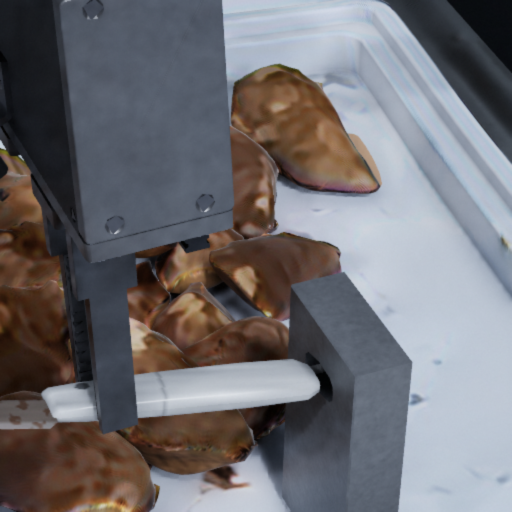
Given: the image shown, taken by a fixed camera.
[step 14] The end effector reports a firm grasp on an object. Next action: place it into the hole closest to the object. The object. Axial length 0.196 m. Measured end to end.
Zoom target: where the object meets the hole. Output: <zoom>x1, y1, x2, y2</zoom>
<zoom>100, 232, 380, 512</zoom>
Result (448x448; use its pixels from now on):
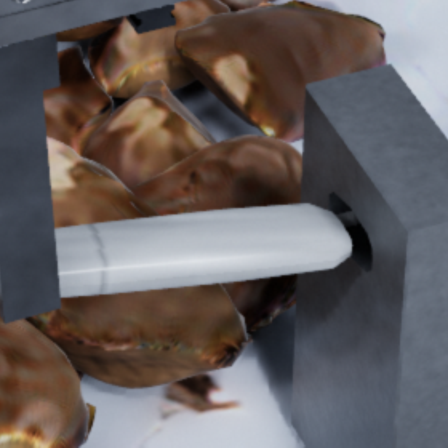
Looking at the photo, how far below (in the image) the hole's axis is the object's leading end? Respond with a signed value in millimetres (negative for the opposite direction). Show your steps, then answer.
Leading end at x=343, y=233, hole at x=350, y=232
Gap along the axis ≈ 1.6 mm
Pushed straight in, it lands at x=350, y=231
Its miss has a component of 0.3 px toward the top of the picture
Scale that way ≈ 4.56 px/mm
Offset = 0.3 / 4.56 = 0.1 mm
So: -0.1
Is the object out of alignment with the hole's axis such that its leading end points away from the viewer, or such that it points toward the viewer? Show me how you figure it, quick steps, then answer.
If it were straight, the object would be seen about 70° from end-on
It's seen about 67° from end-on
Its tail end leans 70 - 67 = 3° toward the viewer, so its leading end points away from the viewer
So: away
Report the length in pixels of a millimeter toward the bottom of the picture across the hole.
4.6
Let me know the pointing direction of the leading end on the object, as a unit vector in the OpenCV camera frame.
[0.93, -0.07, 0.37]
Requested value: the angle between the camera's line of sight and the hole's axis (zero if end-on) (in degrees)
70°
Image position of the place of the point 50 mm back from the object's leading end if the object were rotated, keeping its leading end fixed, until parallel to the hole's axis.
x=130, y=288
